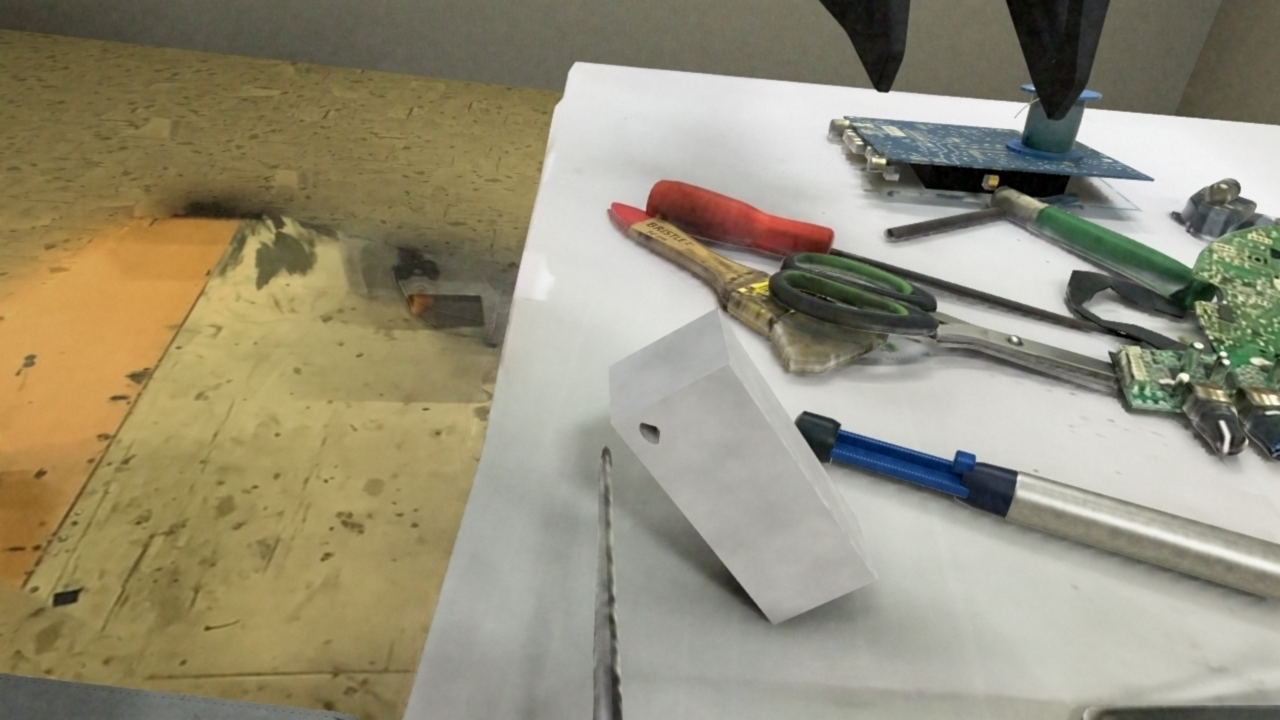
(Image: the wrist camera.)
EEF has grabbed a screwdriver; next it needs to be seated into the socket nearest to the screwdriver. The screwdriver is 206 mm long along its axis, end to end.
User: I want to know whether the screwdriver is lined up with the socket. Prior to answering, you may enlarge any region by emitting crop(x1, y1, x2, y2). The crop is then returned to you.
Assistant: crop(500, 360, 690, 550)
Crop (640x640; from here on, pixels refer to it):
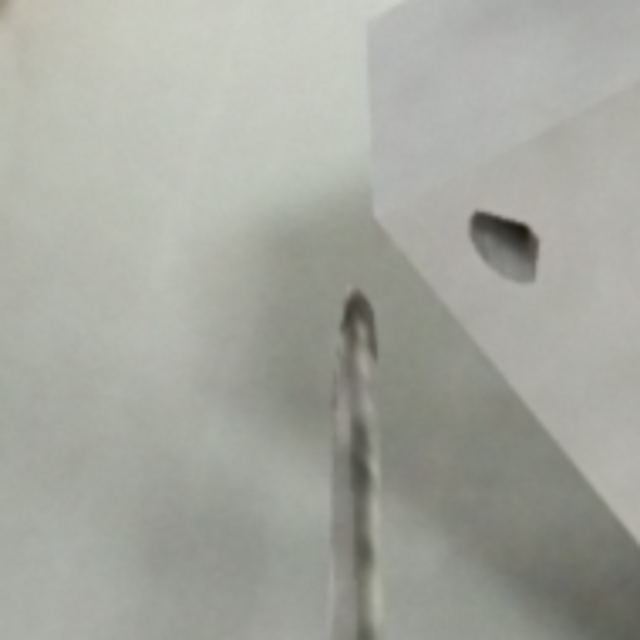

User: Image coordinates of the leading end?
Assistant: [358, 297]

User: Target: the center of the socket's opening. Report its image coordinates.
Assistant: [508, 245]

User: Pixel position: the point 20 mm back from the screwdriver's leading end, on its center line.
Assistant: [358, 482]

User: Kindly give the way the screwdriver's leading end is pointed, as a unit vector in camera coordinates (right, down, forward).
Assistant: [-0.03, -0.51, 0.86]

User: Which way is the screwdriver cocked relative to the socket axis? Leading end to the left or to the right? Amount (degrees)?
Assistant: 1.0° right

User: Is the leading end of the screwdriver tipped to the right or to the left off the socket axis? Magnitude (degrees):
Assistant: 1.0° right

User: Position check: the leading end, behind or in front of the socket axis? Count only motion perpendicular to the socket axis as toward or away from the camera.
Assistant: in front

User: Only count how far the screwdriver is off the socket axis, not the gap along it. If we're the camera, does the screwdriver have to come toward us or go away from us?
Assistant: away from us

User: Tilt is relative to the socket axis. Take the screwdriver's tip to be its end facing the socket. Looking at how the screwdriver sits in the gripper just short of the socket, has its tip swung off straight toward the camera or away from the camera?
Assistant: Its tip has swung 2.7° away from the camera.
